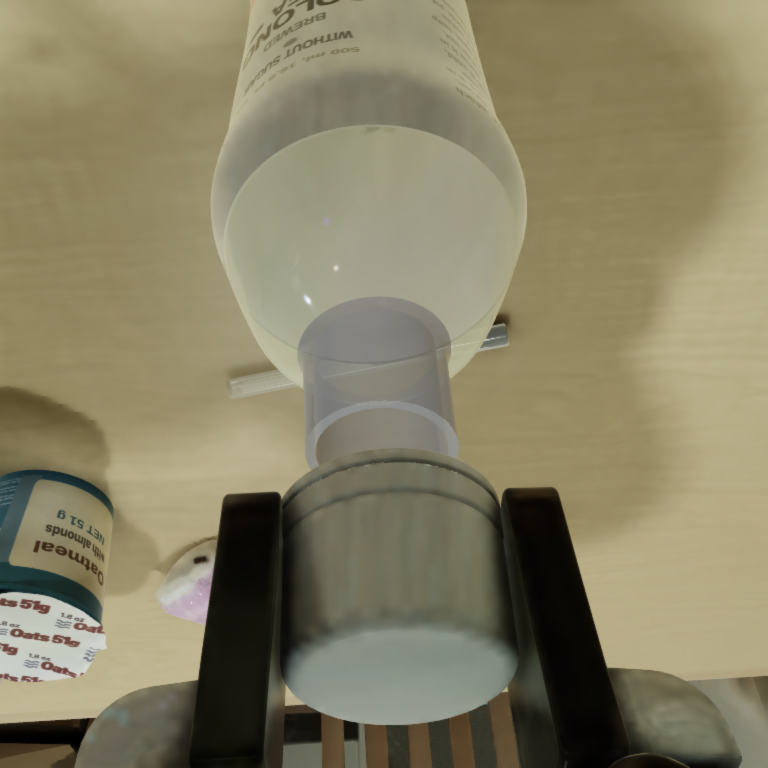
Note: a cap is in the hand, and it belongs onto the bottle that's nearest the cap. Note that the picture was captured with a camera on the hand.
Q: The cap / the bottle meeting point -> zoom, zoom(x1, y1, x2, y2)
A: zoom(190, 298, 660, 768)
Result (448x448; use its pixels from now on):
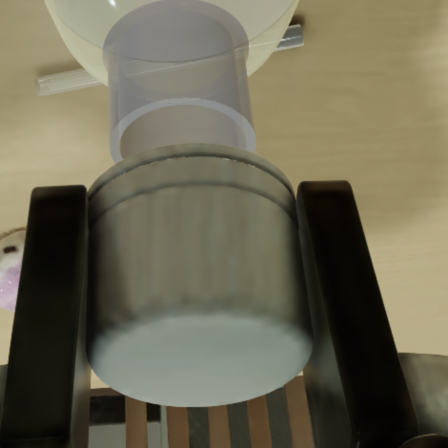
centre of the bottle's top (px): (183, 147)
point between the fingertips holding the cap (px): (190, 225)
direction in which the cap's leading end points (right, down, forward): [-0.04, -0.72, 0.70]
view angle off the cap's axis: 55.0°
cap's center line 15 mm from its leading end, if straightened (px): (193, 300)
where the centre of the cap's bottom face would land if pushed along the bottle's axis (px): (183, 124)
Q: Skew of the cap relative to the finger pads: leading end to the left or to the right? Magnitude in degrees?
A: 0.1° right
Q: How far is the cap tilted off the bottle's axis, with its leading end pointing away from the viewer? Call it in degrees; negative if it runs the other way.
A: 0.7
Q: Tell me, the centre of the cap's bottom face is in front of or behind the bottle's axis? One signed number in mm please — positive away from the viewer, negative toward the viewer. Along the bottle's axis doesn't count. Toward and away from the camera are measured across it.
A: -6.2
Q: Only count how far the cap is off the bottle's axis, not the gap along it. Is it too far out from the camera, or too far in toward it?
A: Too far in toward the camera, 6.2 mm.
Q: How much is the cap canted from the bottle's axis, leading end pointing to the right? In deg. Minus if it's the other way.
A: 0.2
